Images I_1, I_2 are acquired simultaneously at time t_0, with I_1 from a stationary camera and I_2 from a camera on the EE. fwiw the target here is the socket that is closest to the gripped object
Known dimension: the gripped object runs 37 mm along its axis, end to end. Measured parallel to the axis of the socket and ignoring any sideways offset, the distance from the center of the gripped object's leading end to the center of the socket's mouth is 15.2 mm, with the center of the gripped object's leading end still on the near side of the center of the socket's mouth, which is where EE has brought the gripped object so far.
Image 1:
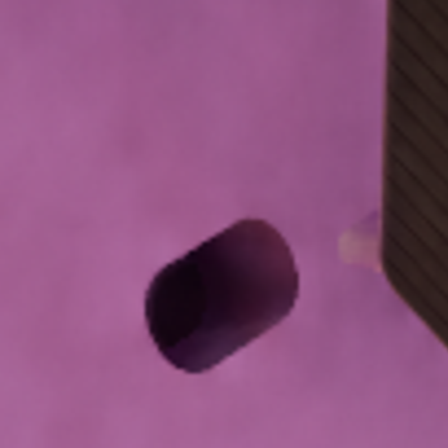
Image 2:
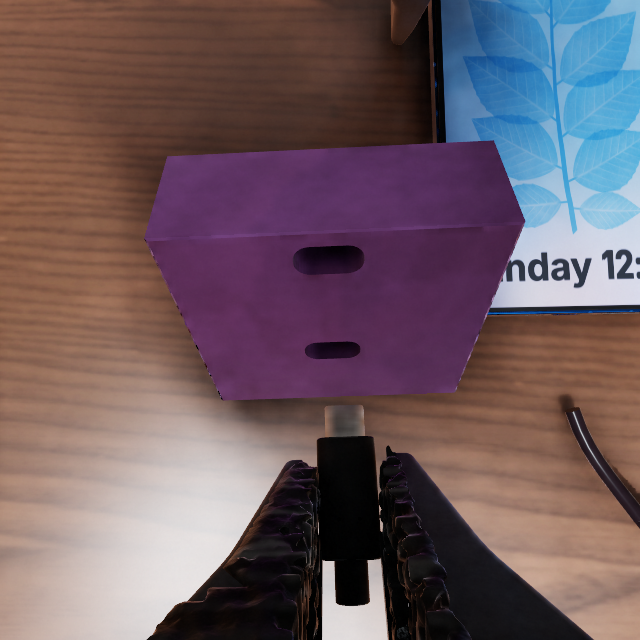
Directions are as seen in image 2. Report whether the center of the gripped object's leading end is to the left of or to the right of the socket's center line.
Right
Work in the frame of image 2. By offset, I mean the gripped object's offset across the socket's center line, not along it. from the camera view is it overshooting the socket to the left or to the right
to the right
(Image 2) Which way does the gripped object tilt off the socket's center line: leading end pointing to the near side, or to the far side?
Near side
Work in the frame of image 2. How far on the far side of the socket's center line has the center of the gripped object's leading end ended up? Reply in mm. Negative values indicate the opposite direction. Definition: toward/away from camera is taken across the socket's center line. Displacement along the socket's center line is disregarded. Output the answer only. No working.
-1.9
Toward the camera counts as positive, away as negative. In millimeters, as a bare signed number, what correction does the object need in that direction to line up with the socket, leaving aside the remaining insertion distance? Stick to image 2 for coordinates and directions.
-1.9
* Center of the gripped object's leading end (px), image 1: (382, 223)
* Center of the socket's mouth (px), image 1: (223, 294)
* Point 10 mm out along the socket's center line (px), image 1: (319, 277)
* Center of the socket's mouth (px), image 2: (332, 350)
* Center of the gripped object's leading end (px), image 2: (343, 406)
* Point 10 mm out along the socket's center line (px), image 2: (334, 388)
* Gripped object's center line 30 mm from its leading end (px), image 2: (351, 563)
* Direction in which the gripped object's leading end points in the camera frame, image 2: [-0.03, -0.93, 0.36]
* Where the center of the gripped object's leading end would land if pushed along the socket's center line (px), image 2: (340, 345)
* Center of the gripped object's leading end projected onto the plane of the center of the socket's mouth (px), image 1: (232, 255)
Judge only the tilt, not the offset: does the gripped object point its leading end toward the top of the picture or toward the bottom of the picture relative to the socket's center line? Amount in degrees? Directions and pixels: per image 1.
Up, 14°
